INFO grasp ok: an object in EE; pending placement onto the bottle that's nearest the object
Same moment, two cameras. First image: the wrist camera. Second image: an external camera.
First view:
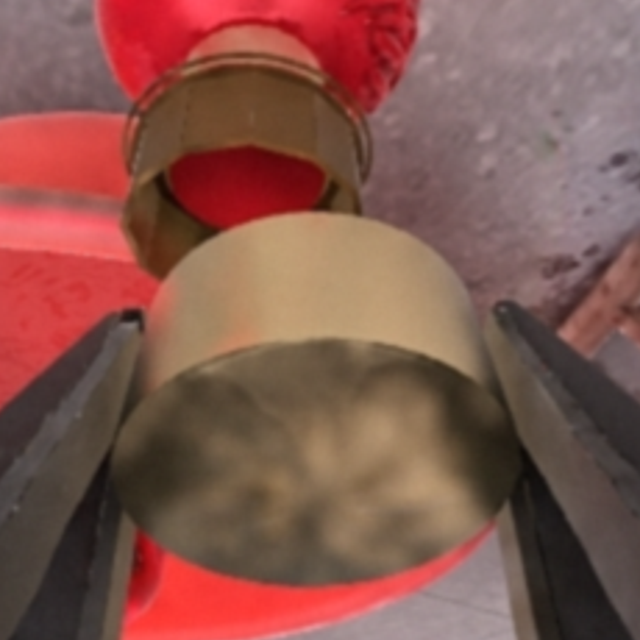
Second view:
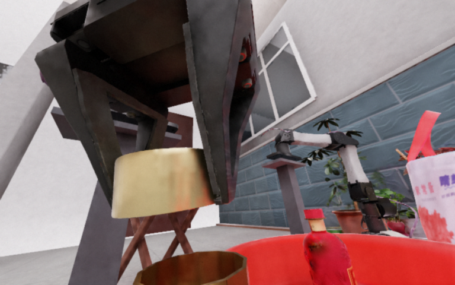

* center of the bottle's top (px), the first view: (245, 232)
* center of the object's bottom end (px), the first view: (311, 340)
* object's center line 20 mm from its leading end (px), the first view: (315, 466)
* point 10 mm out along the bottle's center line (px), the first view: (242, 279)
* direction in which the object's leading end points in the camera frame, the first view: [-0.02, -0.51, 0.86]
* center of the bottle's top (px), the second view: (194, 264)
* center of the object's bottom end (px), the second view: (175, 206)
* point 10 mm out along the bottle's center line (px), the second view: (195, 234)
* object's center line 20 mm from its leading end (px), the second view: (174, 164)
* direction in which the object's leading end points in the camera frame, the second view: [0.12, 0.95, -0.28]
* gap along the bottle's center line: 22.0 mm
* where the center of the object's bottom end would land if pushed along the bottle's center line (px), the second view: (171, 264)
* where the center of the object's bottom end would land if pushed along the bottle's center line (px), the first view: (307, 230)
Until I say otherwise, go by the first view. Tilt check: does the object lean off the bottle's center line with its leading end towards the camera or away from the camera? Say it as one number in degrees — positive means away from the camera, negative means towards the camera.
8
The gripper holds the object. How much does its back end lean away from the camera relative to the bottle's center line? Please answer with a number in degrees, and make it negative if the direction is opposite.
-8
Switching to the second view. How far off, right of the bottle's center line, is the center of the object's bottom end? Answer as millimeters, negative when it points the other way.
-9.1
